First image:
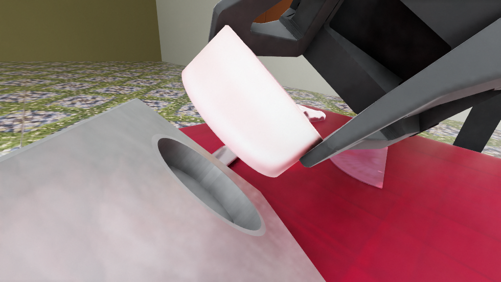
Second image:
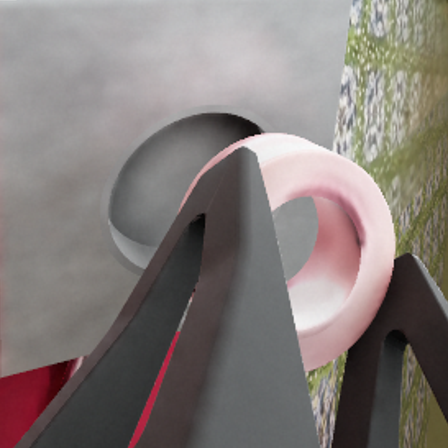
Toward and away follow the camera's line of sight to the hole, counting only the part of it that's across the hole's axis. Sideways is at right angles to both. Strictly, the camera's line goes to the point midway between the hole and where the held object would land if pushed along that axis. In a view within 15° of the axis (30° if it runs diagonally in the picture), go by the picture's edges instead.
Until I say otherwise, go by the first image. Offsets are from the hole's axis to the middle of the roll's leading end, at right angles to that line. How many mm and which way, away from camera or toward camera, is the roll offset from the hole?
5.7 mm toward the camera.
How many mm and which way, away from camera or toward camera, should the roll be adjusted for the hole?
5.7 mm away from the camera.
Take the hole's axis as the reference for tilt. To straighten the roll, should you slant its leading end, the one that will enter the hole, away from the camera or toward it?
toward
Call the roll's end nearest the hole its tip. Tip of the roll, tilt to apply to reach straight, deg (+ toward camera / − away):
15.2°
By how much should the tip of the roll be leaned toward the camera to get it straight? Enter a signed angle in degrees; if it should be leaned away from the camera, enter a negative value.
15.2°
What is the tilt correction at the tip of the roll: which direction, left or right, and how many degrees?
Right, 7.5°
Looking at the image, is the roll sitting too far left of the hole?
Yes
